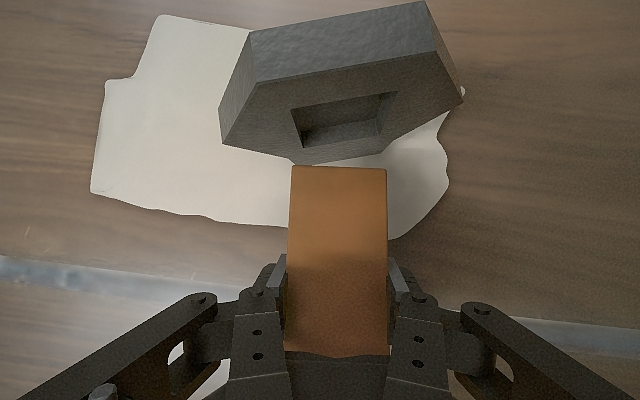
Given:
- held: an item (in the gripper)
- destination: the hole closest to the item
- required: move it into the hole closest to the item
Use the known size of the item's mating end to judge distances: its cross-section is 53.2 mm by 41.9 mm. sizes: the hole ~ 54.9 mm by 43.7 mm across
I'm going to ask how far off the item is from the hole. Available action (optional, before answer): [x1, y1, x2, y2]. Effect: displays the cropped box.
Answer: [160, 0, 550, 390]
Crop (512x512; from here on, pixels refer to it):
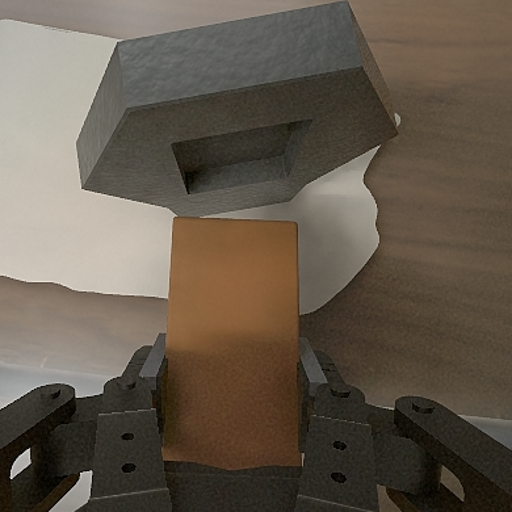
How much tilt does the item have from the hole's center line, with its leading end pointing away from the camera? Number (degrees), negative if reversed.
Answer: +7
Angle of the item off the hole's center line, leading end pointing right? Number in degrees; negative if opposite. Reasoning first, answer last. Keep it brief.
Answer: Leading end at (234, 239)
50 mm back along its center line: (227, 371)
If it were straight, that would be at (256, 369)
The difference has a component of 28.2 px left
At about 2.7 px/mm, that's 28.2 / 2.7 = 10.4 mm
Its tail end leans asin(10.4 / 50) = 12° that way, so its leading end points right
Final answer: +12
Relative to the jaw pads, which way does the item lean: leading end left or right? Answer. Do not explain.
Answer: right
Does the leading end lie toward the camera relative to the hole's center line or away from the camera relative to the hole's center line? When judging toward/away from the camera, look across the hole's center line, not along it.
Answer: away
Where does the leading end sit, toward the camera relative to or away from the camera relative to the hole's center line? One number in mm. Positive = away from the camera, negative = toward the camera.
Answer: +13.8
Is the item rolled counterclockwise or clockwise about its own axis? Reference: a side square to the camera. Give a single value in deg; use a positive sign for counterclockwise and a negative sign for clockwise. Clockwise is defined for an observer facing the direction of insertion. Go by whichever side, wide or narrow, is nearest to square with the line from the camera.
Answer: 0
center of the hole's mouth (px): (239, 163)
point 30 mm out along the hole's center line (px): (253, 243)
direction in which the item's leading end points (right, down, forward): [0.06, -0.97, 0.24]
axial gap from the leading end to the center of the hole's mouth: 25.2 mm
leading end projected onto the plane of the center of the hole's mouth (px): (223, 178)
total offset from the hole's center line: 15.4 mm
